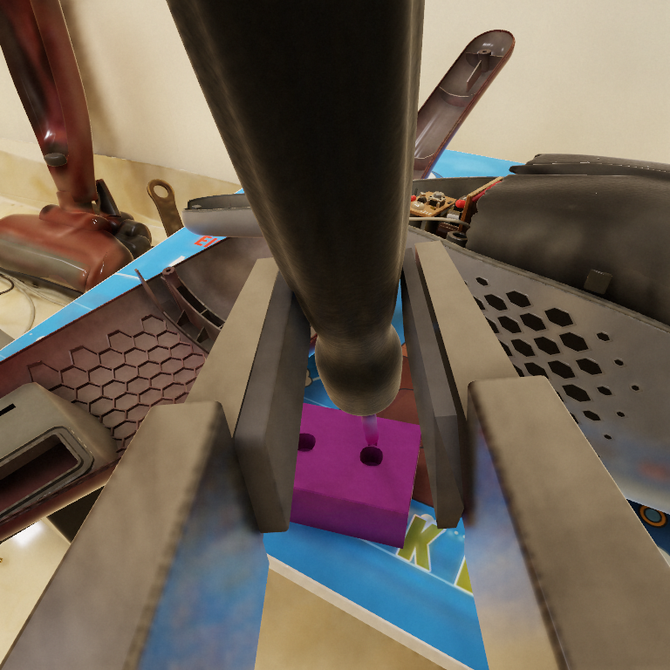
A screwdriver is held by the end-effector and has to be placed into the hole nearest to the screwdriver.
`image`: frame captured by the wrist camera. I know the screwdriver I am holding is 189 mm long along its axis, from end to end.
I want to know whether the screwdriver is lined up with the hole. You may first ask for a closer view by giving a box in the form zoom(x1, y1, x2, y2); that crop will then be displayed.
zoom(320, 360, 460, 500)
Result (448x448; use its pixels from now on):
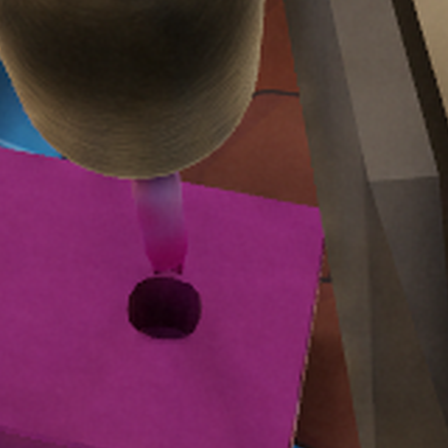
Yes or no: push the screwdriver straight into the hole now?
No. Tilt the screwdriver's tail end 3° right and 25° away from the camera, pivoting on its lower end. Move the screwdriver 0.002 m toward the camera. Then guide it straight in.
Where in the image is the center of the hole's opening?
[164, 307]
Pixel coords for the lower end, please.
[169, 267]
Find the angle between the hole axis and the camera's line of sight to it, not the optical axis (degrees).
35°
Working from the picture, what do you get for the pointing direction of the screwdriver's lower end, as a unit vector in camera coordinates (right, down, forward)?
[0.10, 0.40, 0.91]
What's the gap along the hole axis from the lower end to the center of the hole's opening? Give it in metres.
0.005 m
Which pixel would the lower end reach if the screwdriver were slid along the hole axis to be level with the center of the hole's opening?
[167, 294]
